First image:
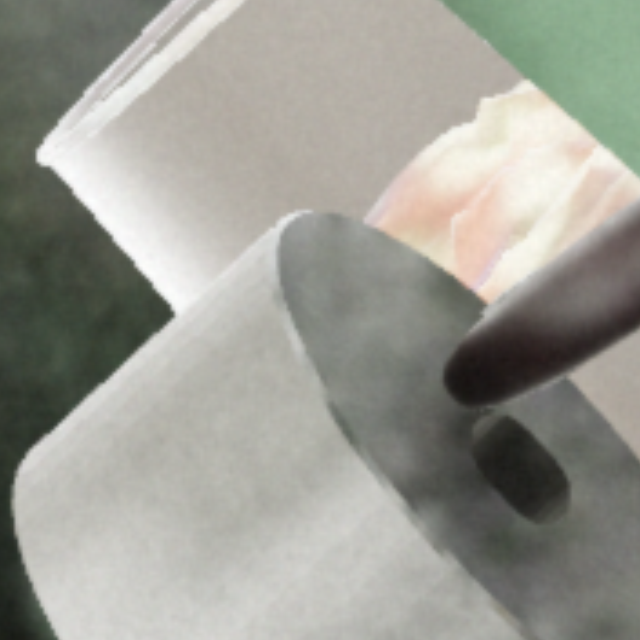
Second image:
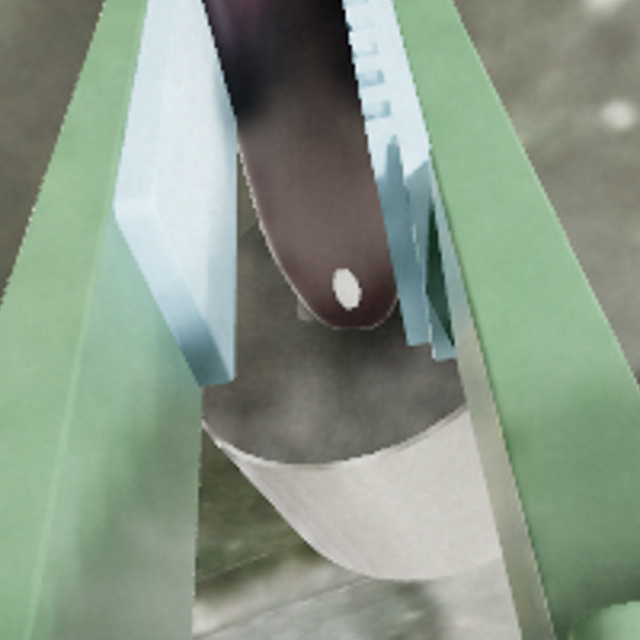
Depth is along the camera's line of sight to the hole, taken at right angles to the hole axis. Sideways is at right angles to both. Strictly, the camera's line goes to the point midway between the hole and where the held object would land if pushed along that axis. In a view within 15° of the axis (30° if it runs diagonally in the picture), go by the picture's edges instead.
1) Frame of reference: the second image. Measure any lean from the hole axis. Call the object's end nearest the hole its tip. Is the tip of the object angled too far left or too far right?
Too far left
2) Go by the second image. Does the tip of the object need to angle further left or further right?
Further right
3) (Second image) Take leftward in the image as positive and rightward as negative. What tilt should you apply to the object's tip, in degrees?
-15°
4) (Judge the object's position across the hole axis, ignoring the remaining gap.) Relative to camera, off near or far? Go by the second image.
Near
